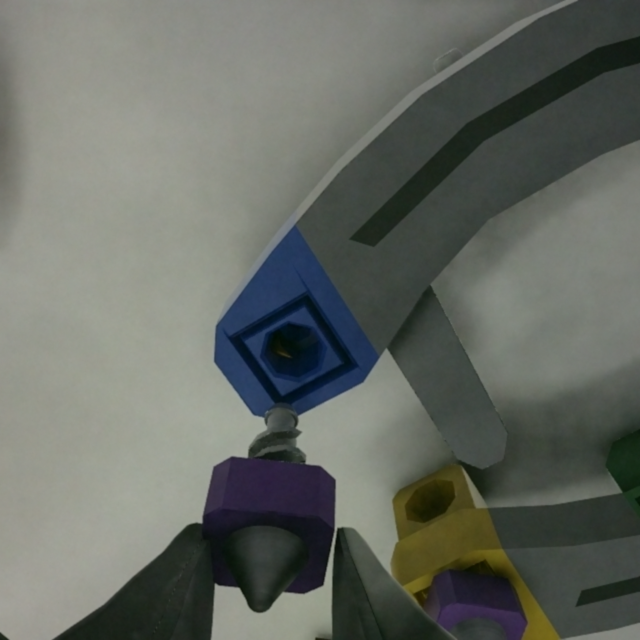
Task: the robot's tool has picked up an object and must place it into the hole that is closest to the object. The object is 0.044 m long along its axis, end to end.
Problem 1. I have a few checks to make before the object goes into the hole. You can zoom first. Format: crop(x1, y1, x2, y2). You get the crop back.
crop(150, 280, 400, 530)
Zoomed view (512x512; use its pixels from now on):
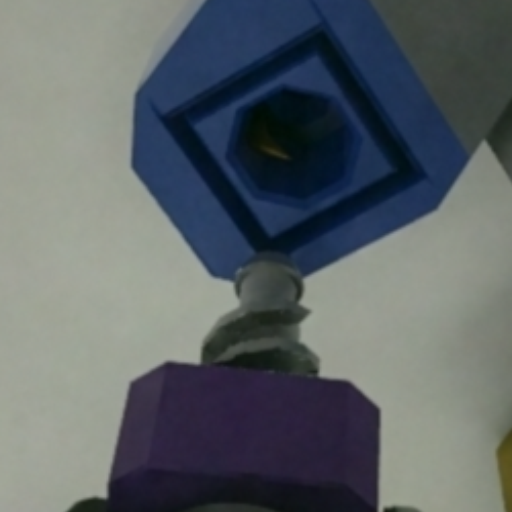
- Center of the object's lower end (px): (271, 268)
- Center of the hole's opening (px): (294, 147)
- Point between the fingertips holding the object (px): (238, 480)
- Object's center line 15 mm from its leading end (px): (257, 380)
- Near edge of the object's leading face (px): (273, 245)
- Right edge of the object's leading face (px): (302, 271)
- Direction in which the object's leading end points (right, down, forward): [0.04, -0.57, 0.82]
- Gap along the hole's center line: 8.6 mm
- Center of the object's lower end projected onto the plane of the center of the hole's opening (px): (275, 228)
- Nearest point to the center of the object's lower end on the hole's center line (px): (290, 183)
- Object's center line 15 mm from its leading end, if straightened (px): (262, 349)

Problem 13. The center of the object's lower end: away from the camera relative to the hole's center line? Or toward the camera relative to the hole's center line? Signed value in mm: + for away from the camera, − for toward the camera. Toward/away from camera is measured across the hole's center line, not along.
9.6

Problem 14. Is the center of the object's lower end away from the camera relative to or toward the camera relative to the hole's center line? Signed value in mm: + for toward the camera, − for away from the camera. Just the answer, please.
-9.6

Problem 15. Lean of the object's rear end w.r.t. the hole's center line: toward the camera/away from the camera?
Away

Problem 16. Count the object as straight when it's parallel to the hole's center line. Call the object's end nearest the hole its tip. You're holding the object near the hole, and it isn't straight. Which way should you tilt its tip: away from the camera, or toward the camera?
away
